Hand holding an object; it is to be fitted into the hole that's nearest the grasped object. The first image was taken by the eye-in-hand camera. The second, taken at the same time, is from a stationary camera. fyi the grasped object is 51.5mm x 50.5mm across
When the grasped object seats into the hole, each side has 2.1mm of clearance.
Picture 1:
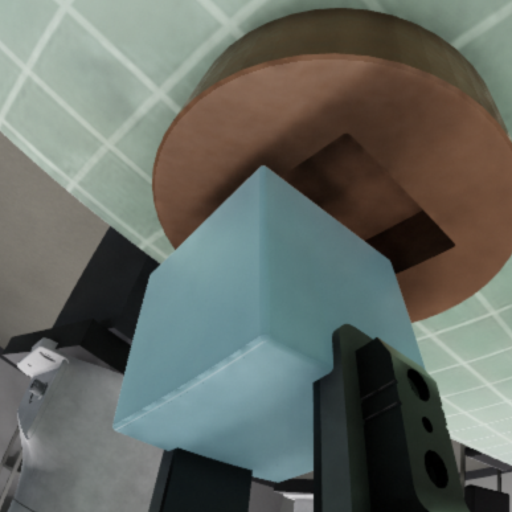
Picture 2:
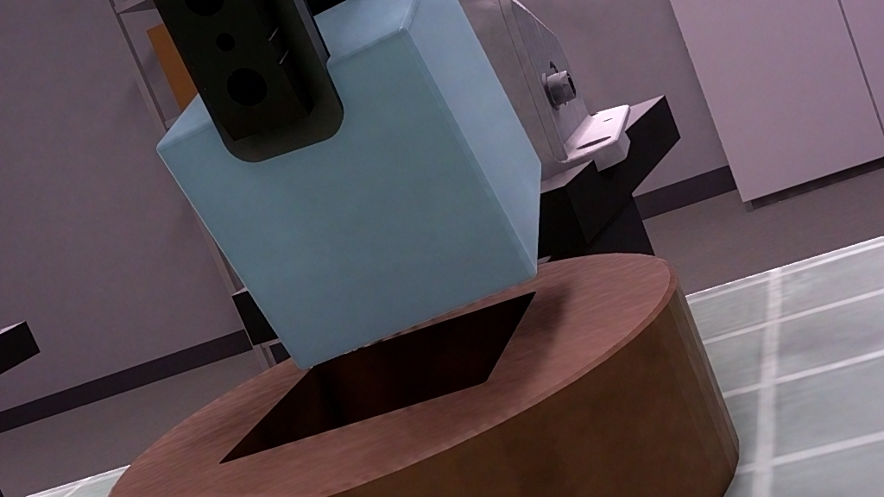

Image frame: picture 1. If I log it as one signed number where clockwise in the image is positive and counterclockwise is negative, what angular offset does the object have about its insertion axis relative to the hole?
-2°
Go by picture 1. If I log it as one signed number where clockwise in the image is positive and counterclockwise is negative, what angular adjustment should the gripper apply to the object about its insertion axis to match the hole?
2°
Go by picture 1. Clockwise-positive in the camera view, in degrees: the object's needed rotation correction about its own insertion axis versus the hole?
2°
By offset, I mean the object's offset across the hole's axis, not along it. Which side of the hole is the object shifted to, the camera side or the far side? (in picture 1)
The far side, 1.7 mm.
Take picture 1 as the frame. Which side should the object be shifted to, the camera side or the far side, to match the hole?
The camera side, 1.7 mm.
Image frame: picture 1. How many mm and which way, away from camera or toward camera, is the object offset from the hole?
1.7 mm away from the camera.
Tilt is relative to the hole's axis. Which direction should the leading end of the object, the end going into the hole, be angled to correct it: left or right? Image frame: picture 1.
right
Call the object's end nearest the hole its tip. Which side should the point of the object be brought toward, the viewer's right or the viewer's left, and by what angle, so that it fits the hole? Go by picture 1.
The viewer's right, 11°
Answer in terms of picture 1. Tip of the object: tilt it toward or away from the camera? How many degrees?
Toward, 10°
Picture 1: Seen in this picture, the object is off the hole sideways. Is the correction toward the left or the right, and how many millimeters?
Toward the right, 17.5 mm
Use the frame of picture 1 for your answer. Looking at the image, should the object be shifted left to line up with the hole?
No
